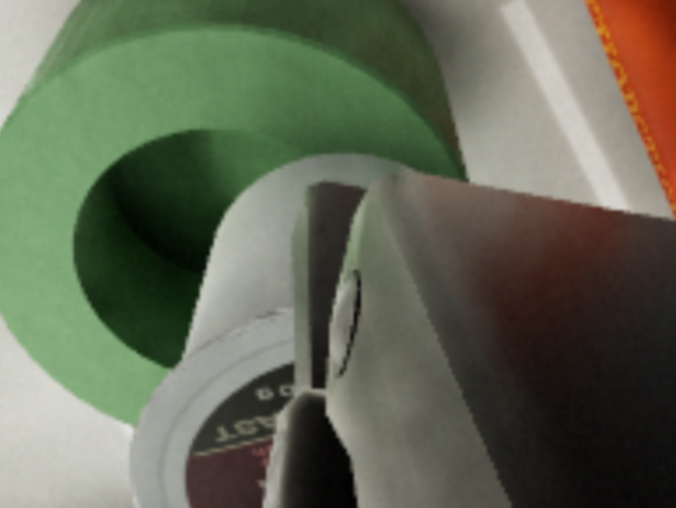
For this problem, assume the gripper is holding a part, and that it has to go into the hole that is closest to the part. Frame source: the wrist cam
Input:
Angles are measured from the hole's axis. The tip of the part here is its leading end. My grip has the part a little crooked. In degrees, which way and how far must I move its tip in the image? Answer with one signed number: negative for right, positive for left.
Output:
-2°
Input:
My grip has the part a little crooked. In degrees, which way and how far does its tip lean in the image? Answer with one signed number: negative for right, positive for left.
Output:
2°
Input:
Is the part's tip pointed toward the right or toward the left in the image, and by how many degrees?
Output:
Toward the left, 2°
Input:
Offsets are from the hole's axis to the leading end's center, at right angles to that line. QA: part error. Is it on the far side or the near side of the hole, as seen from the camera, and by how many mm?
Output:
Near side, 2.3 mm
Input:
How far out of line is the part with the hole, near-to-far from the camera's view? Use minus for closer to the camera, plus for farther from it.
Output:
-2.3 mm
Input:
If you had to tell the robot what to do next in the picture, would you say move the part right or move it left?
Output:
I'd say move it left.
